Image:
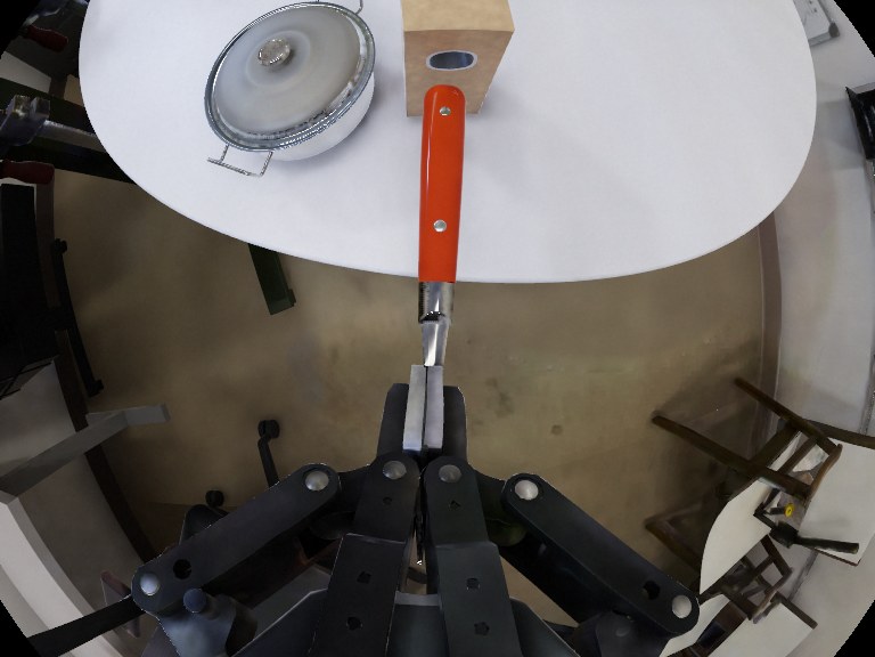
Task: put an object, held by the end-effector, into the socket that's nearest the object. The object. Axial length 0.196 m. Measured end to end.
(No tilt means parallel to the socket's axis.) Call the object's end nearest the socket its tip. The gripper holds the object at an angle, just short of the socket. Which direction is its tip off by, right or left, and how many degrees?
Right, 7 degrees
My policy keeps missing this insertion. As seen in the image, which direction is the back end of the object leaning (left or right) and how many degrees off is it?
Left, 7 degrees
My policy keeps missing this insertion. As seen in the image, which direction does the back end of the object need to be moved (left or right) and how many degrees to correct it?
Right, 7 degrees
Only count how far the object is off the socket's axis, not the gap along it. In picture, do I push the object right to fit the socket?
Yes
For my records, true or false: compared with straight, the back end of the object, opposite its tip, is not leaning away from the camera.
True
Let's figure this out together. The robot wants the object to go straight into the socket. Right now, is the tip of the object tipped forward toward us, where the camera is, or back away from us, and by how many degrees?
Back away from us, 11 degrees.
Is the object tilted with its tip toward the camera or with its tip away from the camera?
It's tilted 11° with its tip away from the camera.
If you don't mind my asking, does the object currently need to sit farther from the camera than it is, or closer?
closer
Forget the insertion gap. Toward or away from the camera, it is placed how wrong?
Too far away from the camera
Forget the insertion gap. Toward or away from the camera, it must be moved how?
Toward the camera
